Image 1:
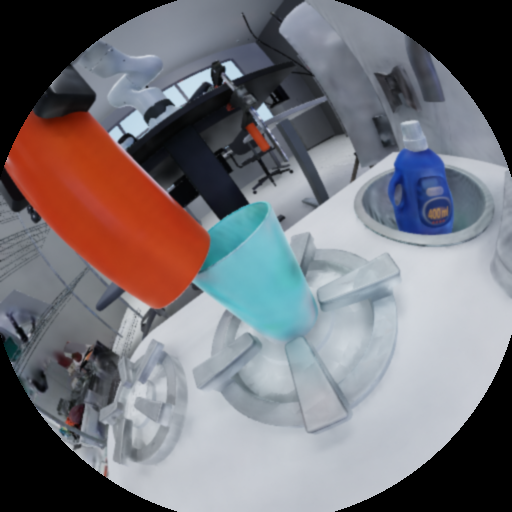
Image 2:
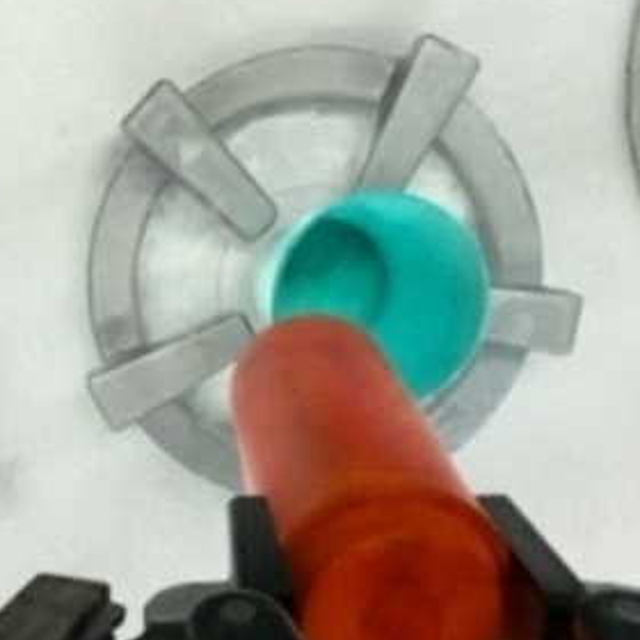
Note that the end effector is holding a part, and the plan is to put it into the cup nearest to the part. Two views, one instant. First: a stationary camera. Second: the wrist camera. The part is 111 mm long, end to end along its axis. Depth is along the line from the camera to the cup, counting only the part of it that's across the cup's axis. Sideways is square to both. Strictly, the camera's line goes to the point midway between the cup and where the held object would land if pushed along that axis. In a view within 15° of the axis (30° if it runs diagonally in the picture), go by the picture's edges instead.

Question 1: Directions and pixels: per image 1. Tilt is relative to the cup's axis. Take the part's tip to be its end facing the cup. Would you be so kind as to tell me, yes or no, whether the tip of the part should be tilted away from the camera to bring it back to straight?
No
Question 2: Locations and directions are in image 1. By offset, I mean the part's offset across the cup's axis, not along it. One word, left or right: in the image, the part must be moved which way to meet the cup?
right
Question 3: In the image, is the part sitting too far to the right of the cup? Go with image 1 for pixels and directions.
No
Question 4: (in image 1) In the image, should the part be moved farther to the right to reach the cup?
Yes
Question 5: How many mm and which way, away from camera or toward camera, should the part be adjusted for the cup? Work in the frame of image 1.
8.5 mm away from the camera.
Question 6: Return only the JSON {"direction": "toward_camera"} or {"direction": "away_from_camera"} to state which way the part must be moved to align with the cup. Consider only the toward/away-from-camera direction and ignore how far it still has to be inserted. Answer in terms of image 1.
{"direction": "away_from_camera"}
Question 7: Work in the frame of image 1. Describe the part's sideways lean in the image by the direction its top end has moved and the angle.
Left, 6°
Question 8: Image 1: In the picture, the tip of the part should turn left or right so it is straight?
left
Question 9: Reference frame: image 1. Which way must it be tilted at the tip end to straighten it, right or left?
left
